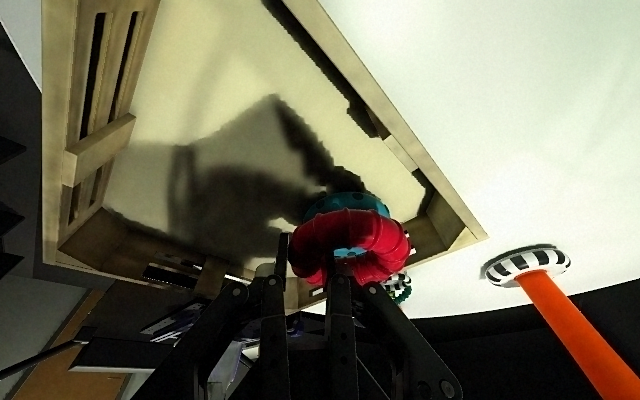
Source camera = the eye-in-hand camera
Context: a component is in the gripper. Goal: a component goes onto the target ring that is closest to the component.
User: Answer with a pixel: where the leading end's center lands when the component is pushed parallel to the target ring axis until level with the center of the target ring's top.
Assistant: (341, 218)
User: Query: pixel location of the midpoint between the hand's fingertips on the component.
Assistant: (304, 243)
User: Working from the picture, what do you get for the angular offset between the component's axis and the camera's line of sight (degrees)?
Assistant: 57 degrees
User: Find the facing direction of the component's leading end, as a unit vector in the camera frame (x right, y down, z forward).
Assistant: [-0.02, -0.71, 0.70]
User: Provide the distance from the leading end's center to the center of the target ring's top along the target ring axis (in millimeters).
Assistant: 22 mm
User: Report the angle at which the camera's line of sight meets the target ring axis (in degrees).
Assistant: 57 degrees
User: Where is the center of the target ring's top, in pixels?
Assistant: (347, 238)
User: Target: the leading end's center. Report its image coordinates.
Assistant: (344, 238)
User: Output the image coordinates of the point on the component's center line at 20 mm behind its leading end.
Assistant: (347, 260)
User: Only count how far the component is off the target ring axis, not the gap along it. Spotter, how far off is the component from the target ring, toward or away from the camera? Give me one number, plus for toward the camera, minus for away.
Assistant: +34 mm
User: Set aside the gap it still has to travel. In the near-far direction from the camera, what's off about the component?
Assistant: It's too near the camera.
